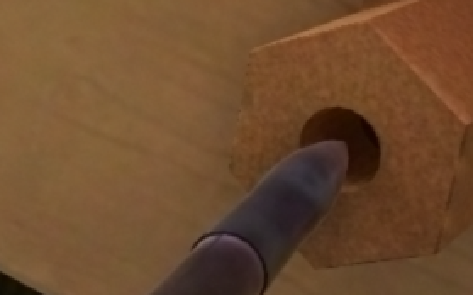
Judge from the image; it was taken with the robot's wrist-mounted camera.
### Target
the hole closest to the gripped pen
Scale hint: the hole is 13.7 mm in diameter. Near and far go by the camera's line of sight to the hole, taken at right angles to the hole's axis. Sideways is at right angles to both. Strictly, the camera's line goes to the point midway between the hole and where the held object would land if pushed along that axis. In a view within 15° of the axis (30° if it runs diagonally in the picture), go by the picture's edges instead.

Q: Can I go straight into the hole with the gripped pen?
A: No. Tilt the gripped pen's back end 7° toward the top of the picture and 7° away from the viewer, pivoting on its leading end. Move the gripped pen 2.2 mm away from the viewer. Then push it straight in.
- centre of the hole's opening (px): x=339, y=149
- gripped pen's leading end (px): x=342, y=145
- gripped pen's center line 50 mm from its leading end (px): x=227, y=269
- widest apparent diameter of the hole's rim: 88 px
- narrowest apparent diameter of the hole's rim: 77 px
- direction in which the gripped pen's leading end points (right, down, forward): [0.42, -0.22, 0.88]
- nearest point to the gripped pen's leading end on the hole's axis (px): x=332, y=153
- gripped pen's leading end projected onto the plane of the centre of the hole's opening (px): x=348, y=141
